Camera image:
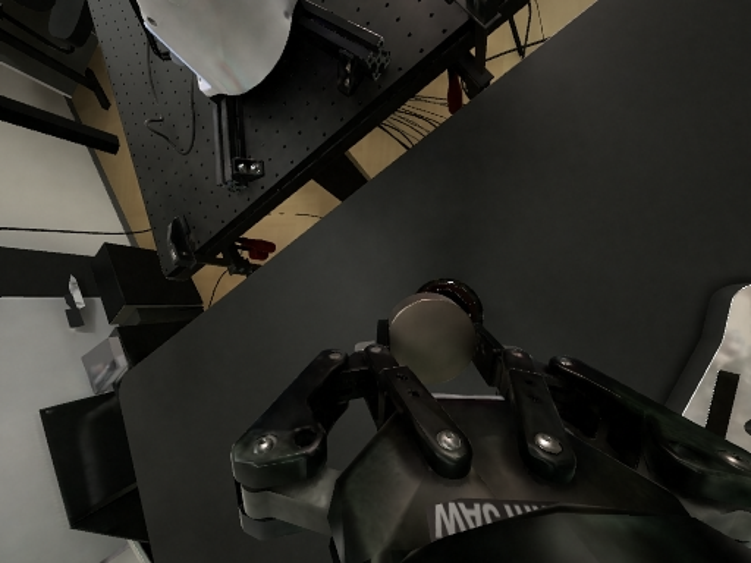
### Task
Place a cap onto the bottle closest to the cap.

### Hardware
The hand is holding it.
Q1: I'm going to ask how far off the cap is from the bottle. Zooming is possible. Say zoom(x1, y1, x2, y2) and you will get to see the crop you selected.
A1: zoom(300, 250, 470, 420)
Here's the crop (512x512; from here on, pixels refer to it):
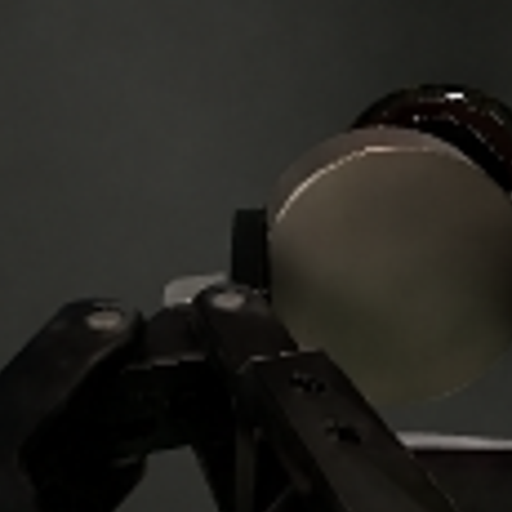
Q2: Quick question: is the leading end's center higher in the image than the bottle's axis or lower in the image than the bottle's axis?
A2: lower
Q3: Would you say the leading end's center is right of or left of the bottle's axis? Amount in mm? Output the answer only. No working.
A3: left, 6.0 mm
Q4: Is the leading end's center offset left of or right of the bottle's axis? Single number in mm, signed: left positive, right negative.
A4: 6.0
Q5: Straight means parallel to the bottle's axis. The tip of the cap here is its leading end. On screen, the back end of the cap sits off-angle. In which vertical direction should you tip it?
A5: Up
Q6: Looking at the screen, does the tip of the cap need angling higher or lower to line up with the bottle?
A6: Lower
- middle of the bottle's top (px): (424, 197)
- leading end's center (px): (379, 246)
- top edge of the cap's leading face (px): (383, 126)
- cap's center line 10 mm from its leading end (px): (388, 265)
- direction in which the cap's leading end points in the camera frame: [0.02, -0.18, 0.98]
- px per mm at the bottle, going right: 4.0
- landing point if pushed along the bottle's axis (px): (401, 232)
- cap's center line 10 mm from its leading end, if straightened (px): (371, 252)
